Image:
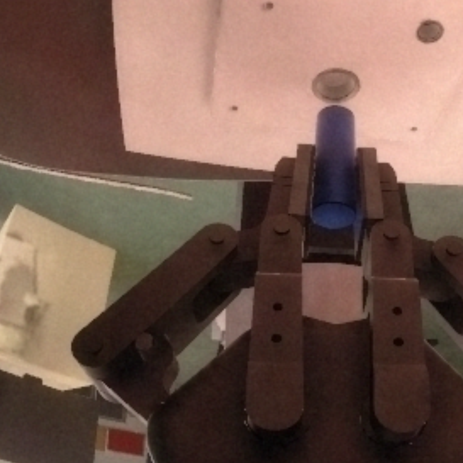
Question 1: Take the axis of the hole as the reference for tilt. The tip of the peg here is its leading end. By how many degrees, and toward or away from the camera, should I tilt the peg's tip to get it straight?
5.1 degrees, toward the camera.

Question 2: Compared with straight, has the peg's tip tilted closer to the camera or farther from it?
Farther from the camera.

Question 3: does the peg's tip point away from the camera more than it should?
yes

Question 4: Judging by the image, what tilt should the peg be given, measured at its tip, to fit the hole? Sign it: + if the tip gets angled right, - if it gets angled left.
-3.9°

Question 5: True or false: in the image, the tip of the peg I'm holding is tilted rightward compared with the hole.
True

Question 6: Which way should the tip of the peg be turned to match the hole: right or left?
Left

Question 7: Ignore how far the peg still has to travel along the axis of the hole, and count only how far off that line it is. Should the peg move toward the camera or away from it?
away

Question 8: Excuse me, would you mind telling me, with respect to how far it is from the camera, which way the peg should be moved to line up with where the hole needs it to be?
Farther from the camera

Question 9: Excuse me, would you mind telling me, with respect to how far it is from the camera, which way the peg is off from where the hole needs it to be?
Too near the camera

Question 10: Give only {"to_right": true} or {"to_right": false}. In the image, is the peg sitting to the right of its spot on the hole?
{"to_right": false}

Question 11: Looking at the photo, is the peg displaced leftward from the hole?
Yes

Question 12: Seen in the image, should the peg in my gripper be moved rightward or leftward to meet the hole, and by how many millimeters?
Rightward, 1.2 mm
